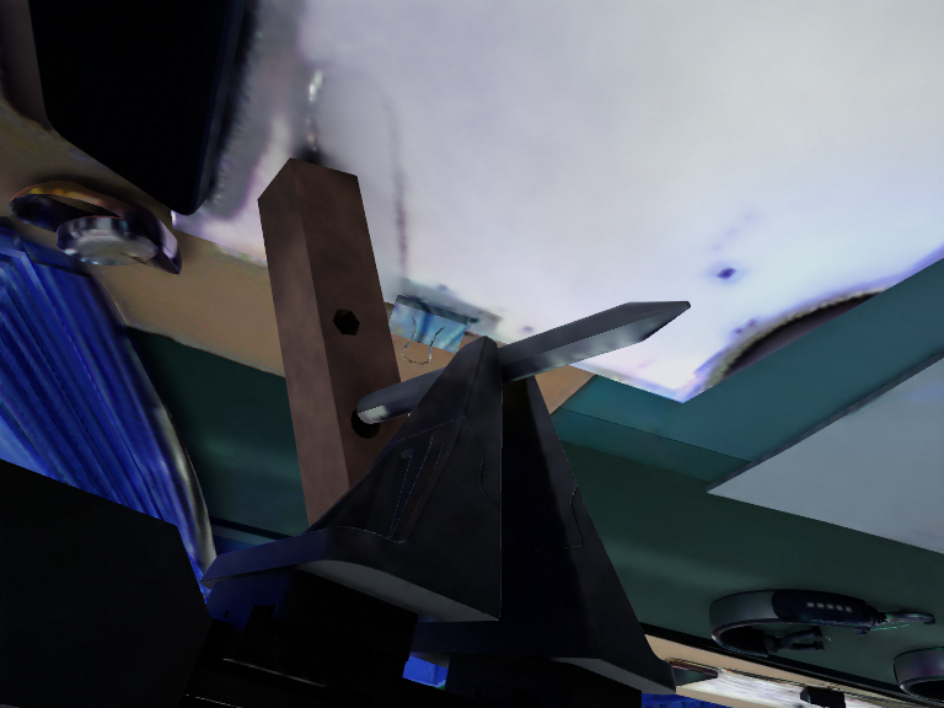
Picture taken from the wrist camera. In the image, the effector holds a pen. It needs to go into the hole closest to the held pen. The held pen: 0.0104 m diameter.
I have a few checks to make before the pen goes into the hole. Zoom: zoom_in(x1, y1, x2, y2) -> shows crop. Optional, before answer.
zoom_in(340, 350, 470, 480)
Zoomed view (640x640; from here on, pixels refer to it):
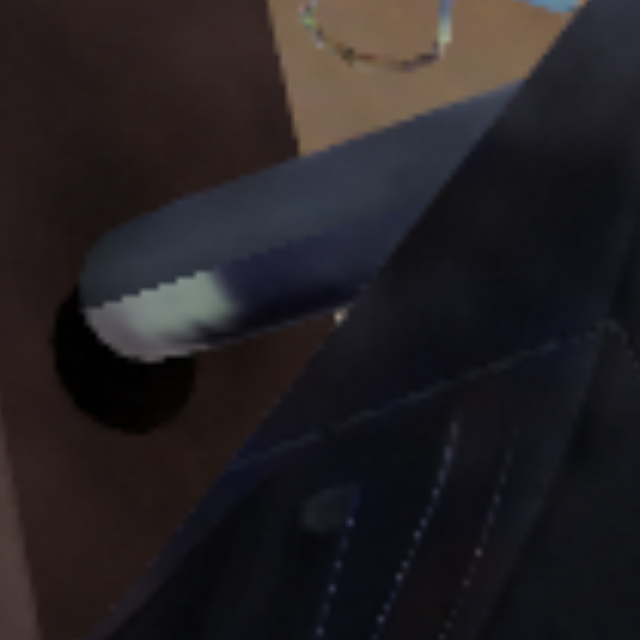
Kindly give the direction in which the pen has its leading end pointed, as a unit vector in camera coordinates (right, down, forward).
[-0.63, 0.24, 0.74]
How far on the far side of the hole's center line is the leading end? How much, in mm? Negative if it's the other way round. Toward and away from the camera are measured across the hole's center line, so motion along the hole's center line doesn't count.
2
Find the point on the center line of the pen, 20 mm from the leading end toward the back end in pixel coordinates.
[290, 243]
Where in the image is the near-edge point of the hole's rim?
[62, 387]
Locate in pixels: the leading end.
[133, 294]
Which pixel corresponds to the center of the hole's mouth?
[125, 353]
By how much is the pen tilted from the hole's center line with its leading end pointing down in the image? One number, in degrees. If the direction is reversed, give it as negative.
-6
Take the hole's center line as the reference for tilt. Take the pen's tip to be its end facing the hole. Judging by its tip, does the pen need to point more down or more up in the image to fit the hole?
down
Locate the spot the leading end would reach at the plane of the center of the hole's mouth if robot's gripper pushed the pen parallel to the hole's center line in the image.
[128, 297]
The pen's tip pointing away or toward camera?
away
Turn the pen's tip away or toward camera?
toward
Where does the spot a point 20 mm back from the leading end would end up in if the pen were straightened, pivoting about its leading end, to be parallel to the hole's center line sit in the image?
[300, 204]
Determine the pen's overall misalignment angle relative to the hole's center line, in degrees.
8
